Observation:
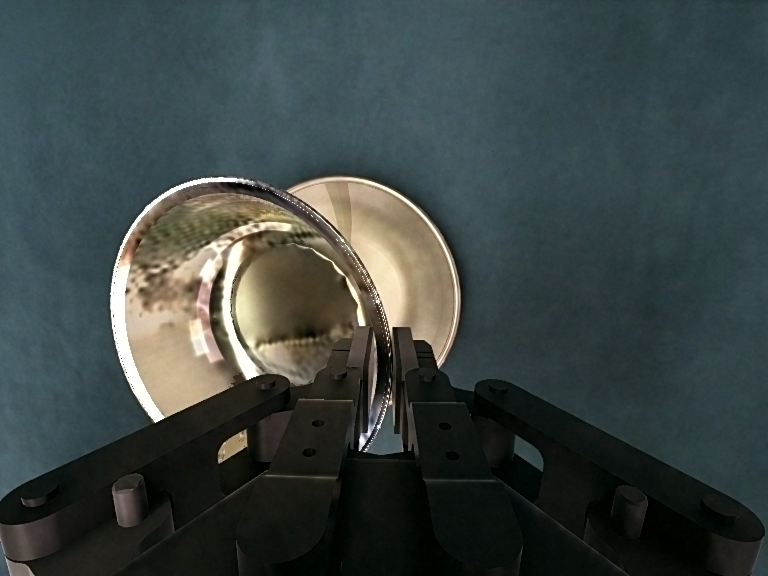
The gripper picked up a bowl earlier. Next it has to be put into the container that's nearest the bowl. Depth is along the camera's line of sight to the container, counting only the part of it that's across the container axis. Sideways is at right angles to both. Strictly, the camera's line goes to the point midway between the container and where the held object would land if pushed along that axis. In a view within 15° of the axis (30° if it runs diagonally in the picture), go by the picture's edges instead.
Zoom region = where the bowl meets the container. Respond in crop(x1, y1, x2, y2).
crop(140, 0, 590, 450)
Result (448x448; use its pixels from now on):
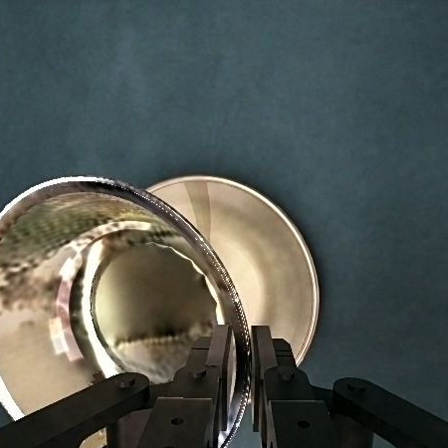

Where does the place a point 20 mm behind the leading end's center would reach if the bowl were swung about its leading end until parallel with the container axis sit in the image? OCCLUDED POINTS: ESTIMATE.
(132, 324)

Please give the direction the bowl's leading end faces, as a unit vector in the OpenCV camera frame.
[0.32, -0.21, 0.92]

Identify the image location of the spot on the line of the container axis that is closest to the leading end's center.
(170, 312)

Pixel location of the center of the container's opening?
(197, 297)

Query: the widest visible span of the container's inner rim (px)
227

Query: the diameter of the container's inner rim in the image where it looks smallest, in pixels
209

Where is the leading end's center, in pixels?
(152, 314)

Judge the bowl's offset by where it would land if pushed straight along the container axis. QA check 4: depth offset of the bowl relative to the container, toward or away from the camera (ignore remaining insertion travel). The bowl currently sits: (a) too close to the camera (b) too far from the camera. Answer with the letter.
b

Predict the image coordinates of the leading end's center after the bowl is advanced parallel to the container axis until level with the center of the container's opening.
(182, 299)

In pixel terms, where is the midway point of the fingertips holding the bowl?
(241, 356)

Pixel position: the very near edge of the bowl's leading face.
(218, 280)

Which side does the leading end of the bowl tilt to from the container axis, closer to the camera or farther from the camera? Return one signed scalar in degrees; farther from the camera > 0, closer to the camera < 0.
-5

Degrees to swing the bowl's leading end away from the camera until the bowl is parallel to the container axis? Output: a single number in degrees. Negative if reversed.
5
